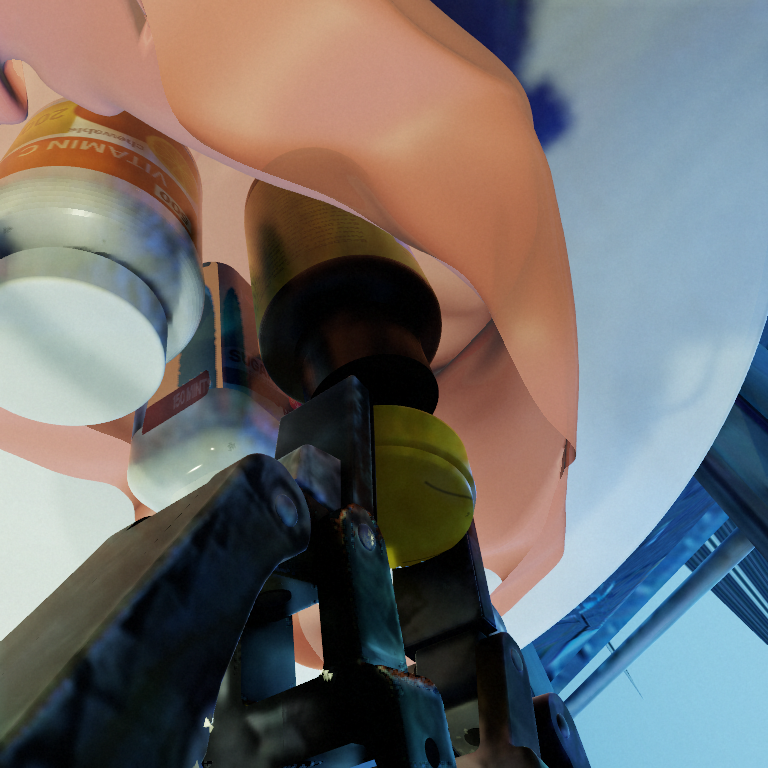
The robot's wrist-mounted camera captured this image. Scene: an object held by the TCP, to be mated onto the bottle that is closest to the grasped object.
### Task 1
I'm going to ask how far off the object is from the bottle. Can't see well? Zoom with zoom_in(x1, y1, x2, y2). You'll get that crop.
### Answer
zoom_in(230, 290, 550, 610)
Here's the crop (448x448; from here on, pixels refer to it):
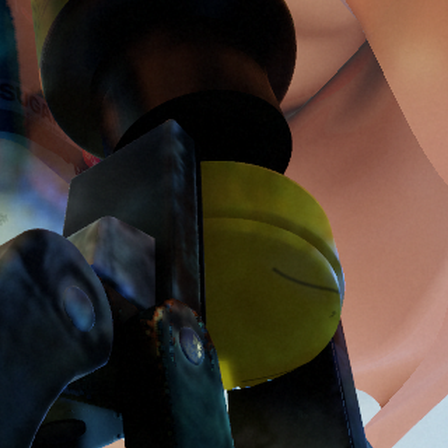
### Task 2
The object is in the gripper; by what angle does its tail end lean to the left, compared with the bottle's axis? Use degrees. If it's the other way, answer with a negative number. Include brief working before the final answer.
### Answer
Leading end at (215, 250)
10 mm back along its center line: (217, 296)
If it were straight, that would be at (229, 297)
The difference has a component of 11.6 px to the left
At about 6.22 px/mm, that's 11.6 / 6.22 = 1.9 mm
Its tail end leans asin(1.9 / 10) = 11° that way, so its leading end points to the right
So: 11
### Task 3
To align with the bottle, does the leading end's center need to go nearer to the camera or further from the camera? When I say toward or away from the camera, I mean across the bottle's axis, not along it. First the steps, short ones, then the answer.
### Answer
Leading end at (215, 250), bottle at (202, 163)
Gap along the axis ≈ 9.1 mm
Pushed straight on, it lands at (203, 212)
Its miss has a component of 46.4 px further from the camera
Scale that way ≈ 3.92 px/mm
Offset = 46.4 / 3.92 = 11.8 mm
So: Nearer
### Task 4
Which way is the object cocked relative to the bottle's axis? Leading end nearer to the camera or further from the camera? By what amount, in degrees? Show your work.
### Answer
Leading end at (215, 250)
10 mm back along its center line: (217, 296)
If it were straight, that would be at (229, 297)
The difference has a component of 3.9 px nearer to the camera
At about 3.64 px/mm, that's 3.9 / 3.64 = 1.1 mm
Its tail end leans asin(1.1 / 10) = 6° that way, so its leading end points further from the camera
So: Further, 6 degrees
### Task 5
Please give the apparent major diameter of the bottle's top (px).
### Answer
188 px
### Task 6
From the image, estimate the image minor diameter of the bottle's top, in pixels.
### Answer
132 px
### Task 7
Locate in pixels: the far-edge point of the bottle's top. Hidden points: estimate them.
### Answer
(220, 222)
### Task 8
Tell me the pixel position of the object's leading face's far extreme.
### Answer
(236, 323)
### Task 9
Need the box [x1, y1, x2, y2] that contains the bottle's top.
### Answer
[109, 89, 291, 228]
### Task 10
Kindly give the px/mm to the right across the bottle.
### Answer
5.9
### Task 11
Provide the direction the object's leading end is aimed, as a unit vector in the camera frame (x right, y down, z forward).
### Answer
[-0.03, -0.62, 0.79]
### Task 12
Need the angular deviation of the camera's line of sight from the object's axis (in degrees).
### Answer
47 degrees
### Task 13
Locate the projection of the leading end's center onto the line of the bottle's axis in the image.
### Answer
(214, 202)
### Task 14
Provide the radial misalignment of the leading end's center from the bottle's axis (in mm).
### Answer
12.1 mm
